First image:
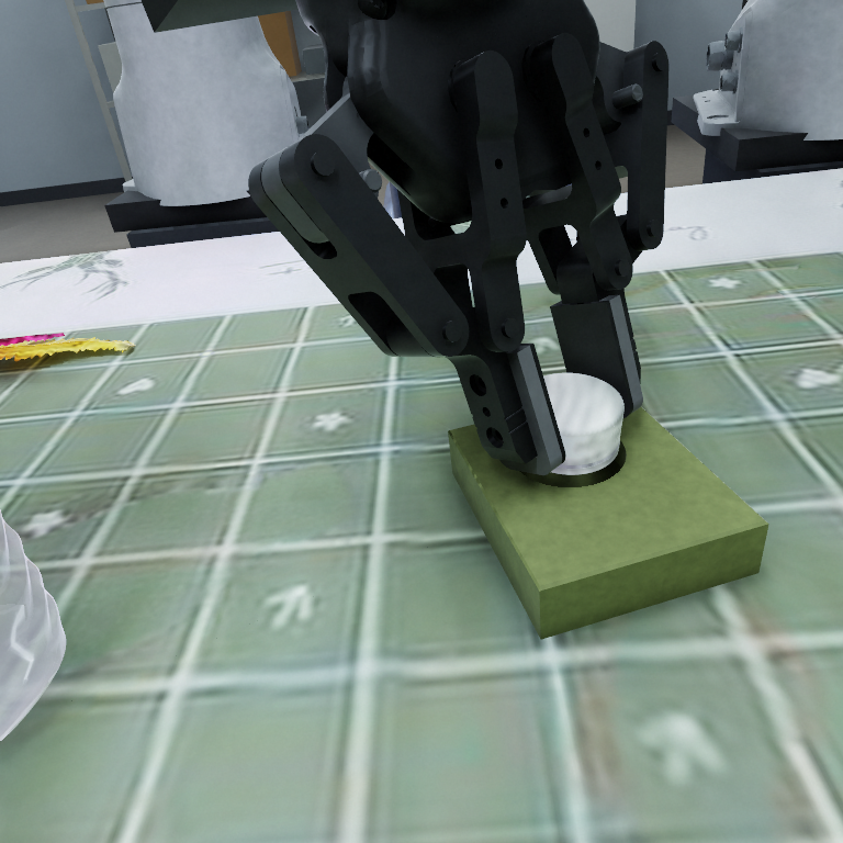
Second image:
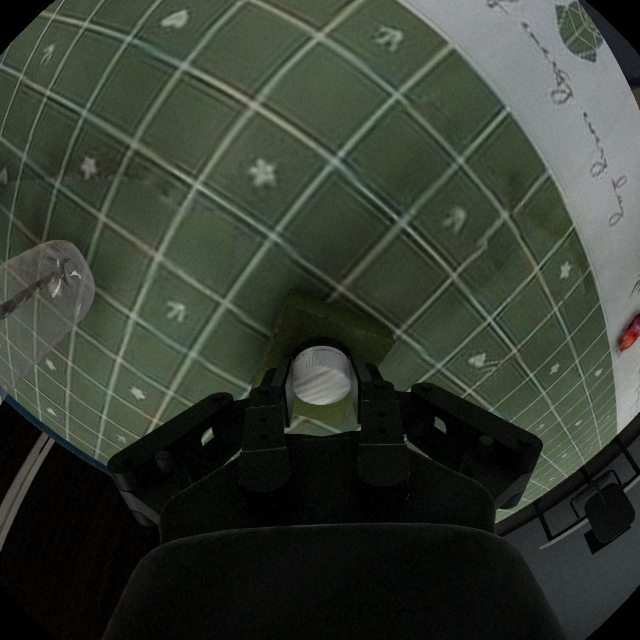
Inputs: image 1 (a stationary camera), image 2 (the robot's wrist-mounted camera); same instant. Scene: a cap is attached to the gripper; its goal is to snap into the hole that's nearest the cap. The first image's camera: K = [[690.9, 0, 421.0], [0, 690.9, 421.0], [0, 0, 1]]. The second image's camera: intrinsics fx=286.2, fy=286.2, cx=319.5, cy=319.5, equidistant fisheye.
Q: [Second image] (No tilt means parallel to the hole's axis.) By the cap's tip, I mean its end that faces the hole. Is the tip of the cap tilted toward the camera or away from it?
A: toward
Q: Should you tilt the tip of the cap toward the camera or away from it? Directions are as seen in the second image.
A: away
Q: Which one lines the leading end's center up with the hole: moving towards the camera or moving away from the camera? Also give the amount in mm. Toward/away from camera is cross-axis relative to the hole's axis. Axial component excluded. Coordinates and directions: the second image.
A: Away, 0.2 mm
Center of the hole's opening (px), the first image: (567, 452)
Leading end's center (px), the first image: (567, 441)
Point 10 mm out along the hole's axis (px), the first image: (567, 425)
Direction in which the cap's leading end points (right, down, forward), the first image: [0.06, 0.80, 0.60]
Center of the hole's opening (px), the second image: (321, 362)
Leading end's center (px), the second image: (321, 366)
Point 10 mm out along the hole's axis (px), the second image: (321, 373)
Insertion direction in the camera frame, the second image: [-0.03, -0.51, 0.86]
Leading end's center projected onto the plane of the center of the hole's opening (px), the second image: (321, 362)
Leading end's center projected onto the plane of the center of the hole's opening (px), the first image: (567, 452)
